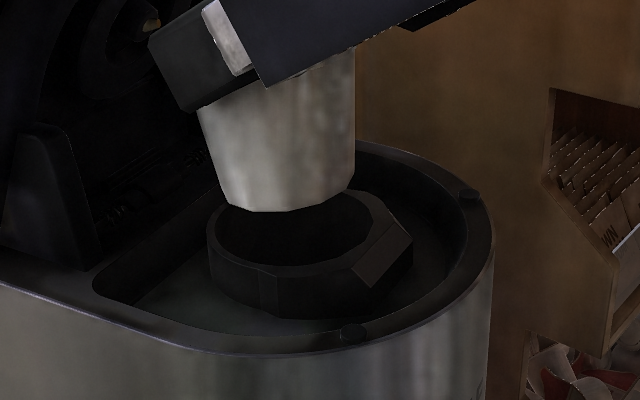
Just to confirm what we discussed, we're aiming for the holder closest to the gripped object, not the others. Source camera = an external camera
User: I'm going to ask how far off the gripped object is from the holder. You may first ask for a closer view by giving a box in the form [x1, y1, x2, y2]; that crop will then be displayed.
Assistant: [150, 60, 450, 360]
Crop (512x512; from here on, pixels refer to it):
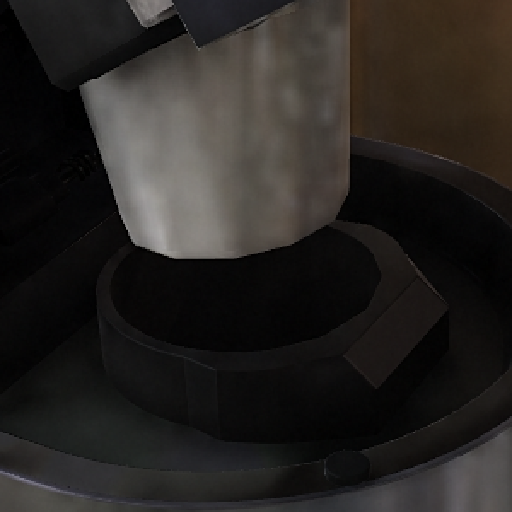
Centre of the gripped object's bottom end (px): x=236, y=211
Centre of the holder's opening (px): x=245, y=280
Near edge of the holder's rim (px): x=250, y=355
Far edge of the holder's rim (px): x=241, y=214
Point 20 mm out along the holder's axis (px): x=239, y=175
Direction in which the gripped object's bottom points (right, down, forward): [0.13, 0.89, 0.44]
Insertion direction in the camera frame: [0.03, 0.87, 0.50]
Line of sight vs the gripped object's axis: 65°
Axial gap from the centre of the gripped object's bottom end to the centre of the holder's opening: 13 mm
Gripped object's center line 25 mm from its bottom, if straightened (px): x=228, y=73
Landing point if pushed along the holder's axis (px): x=240, y=280
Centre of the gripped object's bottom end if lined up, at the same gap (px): x=241, y=211

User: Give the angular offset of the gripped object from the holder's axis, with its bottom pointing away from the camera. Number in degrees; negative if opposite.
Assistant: -4

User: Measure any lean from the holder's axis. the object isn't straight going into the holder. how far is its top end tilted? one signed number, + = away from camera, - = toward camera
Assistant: +4°

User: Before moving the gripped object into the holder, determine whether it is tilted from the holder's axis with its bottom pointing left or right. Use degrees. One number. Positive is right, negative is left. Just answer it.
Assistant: 5

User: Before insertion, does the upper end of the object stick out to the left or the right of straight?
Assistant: left

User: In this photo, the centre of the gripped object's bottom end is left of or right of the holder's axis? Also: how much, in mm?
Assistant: Left, 1 mm

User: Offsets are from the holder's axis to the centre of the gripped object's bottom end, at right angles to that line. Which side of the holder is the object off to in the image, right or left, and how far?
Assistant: Left, 1 mm

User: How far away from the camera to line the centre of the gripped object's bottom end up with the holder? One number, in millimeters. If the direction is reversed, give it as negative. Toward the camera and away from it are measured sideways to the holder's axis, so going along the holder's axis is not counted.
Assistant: 0
